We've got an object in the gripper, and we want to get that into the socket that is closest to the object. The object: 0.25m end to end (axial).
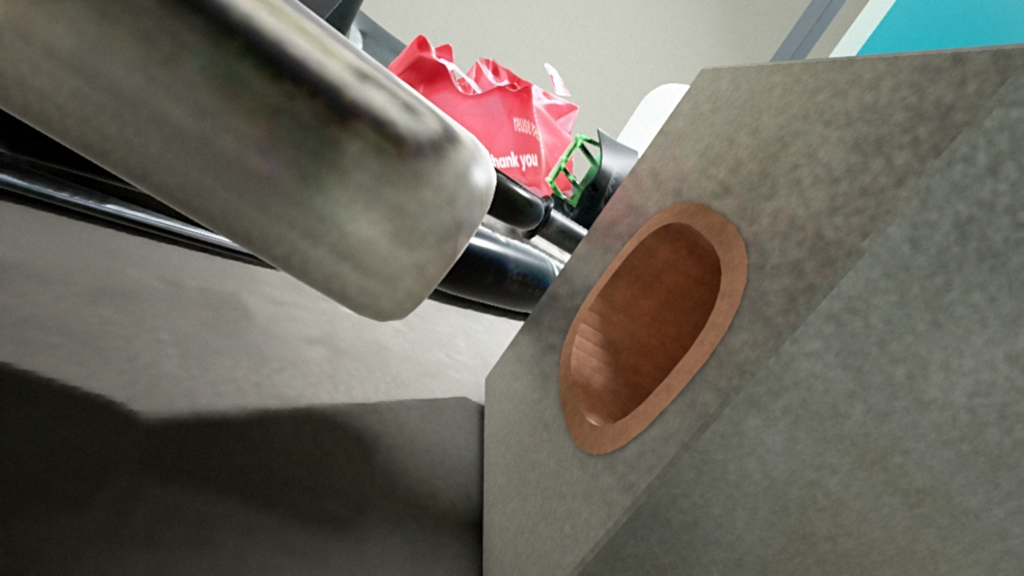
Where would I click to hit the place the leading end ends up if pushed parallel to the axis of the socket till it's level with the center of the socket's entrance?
x=614, y=338
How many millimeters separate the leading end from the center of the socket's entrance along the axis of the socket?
33.2 mm
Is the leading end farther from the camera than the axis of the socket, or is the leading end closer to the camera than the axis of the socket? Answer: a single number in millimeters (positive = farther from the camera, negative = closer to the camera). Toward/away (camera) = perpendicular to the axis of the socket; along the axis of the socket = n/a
+1.9
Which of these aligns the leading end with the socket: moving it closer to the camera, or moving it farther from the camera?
closer
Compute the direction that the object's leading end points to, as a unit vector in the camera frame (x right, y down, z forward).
[0.79, 0.53, 0.31]
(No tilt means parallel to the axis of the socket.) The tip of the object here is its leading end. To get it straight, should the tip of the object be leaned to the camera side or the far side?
Lean it 5° to the camera side.
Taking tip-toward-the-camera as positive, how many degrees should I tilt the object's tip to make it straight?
5 degrees
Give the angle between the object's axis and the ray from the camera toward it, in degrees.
80 degrees
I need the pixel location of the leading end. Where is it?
x=450, y=243
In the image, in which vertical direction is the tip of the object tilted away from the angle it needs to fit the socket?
Down
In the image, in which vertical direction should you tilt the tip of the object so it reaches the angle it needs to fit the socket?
Up
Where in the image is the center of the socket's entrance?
x=633, y=316
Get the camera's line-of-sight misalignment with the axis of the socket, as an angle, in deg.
64 degrees
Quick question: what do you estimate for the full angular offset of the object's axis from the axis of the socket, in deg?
6 degrees
